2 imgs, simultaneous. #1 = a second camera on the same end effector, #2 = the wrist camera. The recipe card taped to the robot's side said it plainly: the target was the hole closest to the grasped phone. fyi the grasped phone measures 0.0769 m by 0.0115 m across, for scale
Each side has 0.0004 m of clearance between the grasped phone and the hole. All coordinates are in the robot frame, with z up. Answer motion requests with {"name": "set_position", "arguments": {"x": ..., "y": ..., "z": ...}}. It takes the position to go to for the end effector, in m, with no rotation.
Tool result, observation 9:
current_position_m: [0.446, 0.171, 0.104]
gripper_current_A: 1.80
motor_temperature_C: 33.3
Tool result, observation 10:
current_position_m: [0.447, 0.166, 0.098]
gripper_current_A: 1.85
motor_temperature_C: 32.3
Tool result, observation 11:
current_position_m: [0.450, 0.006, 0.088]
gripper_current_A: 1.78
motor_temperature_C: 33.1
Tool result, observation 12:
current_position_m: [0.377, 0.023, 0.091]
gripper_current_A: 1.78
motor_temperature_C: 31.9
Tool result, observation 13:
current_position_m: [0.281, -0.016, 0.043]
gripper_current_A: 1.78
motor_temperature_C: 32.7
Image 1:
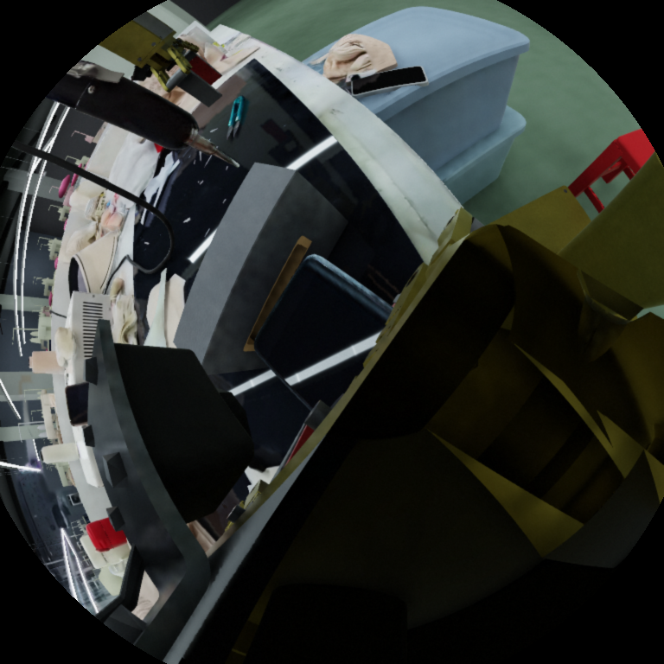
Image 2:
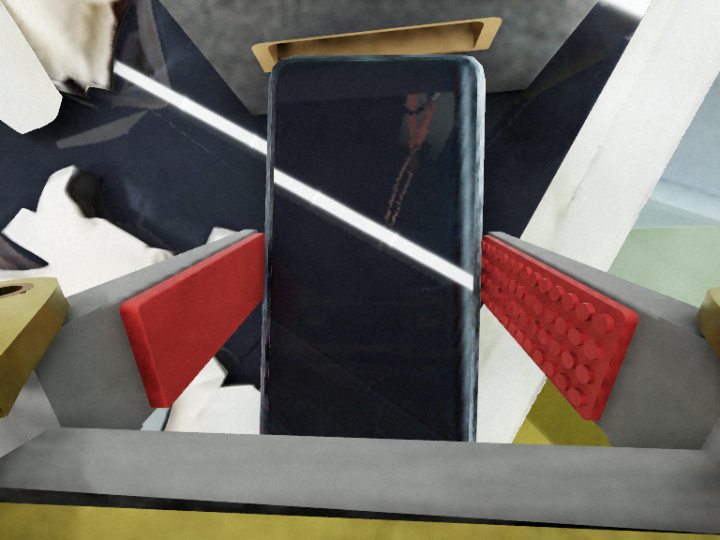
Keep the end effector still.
{"name": "set_position", "arguments": {"x": 0.281, "y": -0.016, "z": 0.043}}

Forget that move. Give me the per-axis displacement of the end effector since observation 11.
[-0.169, -0.022, -0.045]
